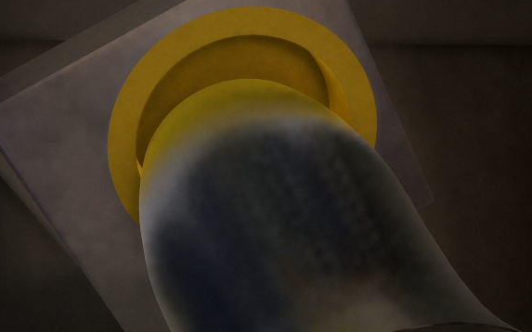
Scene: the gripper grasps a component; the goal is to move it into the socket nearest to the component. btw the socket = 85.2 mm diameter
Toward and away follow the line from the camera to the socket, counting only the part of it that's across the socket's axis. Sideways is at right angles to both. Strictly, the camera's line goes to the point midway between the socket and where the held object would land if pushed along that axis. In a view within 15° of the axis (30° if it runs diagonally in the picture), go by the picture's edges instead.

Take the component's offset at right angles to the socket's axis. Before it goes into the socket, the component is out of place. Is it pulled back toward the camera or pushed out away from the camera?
Pushed out

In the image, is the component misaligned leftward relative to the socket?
Yes

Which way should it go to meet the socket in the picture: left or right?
Right
